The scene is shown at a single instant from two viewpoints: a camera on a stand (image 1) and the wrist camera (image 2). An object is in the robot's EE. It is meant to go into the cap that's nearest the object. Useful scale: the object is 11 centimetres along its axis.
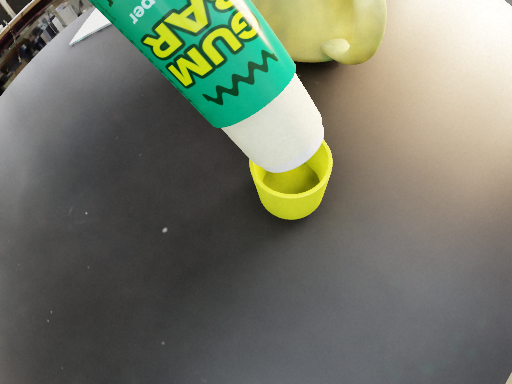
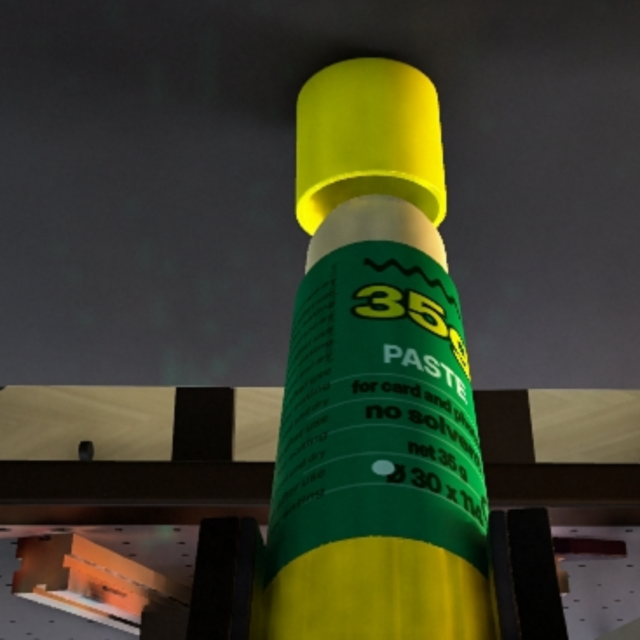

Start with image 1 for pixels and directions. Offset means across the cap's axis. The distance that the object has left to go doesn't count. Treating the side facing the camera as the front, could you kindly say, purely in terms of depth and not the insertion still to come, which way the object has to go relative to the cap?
Toward the front
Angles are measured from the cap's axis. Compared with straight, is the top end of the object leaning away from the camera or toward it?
Away
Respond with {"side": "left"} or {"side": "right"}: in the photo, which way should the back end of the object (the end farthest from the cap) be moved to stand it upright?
{"side": "right"}
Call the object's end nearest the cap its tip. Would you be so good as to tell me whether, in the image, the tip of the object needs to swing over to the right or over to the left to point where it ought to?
It needs to swing 28° over to the left.
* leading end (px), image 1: [291, 144]
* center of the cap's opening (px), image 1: [290, 158]
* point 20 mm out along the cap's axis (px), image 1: [290, 125]
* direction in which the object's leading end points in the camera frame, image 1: [0.56, 0.55, 0.62]
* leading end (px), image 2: [375, 248]
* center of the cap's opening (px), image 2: [371, 212]
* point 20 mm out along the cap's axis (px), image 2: [374, 300]
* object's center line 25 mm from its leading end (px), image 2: [376, 316]
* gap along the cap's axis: 8.6 mm
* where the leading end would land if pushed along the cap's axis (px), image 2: [374, 211]
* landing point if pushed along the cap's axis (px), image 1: [291, 157]
